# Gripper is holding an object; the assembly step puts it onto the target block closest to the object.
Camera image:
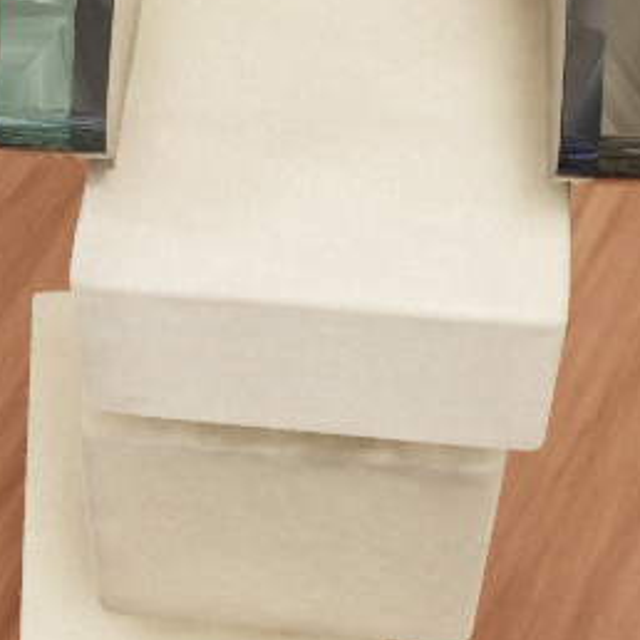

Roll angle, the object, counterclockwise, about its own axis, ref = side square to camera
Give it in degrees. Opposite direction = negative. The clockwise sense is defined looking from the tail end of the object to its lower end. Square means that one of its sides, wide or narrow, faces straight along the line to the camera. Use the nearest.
-3.1
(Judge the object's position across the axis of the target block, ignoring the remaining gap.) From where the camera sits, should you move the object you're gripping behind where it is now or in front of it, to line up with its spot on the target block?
Behind
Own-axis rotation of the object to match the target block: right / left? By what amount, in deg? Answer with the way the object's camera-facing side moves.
right, 0.7°
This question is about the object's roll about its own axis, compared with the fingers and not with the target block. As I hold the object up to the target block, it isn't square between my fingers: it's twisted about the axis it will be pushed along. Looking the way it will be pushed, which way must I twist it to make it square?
Counterclockwise
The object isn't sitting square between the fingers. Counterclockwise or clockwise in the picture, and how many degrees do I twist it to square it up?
Counterclockwise, 1.7°
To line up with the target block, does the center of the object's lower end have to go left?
yes
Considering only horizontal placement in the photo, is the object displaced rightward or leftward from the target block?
It's displaced rightward.
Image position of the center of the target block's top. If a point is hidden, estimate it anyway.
(303, 266)
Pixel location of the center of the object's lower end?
(326, 256)
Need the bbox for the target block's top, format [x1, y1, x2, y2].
[70, 93, 516, 467]
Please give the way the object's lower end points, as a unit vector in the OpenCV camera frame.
[0.09, 0.61, 0.79]
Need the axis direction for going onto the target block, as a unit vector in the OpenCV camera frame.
[0.10, 0.60, 0.80]
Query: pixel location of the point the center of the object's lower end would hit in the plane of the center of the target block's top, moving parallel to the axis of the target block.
(324, 306)
